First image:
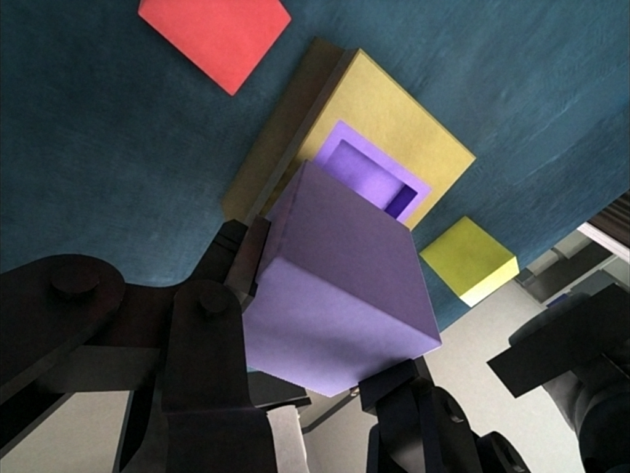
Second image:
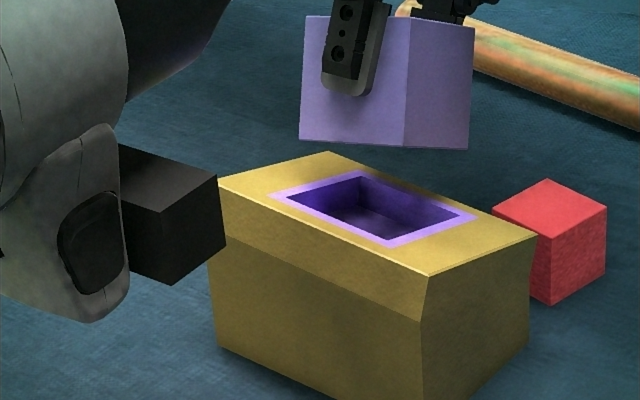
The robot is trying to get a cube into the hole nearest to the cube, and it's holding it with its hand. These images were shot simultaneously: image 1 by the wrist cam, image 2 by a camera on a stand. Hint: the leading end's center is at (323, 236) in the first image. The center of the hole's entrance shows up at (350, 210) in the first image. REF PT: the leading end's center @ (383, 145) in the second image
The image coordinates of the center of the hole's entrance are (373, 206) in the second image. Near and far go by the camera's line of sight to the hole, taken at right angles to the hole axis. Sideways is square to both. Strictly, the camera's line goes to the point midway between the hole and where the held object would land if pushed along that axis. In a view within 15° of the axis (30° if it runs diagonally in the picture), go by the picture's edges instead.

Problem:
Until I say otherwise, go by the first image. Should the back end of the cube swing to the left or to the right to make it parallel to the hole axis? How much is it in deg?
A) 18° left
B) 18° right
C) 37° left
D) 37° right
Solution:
B

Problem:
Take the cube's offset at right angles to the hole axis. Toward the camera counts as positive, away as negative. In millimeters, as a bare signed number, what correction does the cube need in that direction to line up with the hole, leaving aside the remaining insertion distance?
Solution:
-8.5

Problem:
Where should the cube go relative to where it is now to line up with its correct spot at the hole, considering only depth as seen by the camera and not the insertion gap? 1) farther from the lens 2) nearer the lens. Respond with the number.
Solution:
1

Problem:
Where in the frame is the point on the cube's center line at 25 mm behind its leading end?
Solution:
(318, 280)

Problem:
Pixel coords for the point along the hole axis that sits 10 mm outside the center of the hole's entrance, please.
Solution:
(357, 220)

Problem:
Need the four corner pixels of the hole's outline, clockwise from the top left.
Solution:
(341, 138), (418, 192), (357, 264), (281, 229)

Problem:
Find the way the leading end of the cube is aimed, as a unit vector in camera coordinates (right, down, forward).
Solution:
[0.10, -0.63, 0.77]

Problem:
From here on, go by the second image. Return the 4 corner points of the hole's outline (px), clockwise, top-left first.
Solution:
(284, 197), (361, 175), (460, 215), (387, 240)

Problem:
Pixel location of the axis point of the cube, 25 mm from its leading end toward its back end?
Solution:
(387, 83)

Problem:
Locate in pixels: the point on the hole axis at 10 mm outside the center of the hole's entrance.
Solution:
(377, 183)

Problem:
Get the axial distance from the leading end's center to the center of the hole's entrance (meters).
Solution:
0.0201

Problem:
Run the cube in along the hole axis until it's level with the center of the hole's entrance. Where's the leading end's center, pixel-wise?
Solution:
(375, 191)

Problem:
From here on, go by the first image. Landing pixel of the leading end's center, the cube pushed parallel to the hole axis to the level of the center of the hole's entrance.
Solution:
(314, 214)
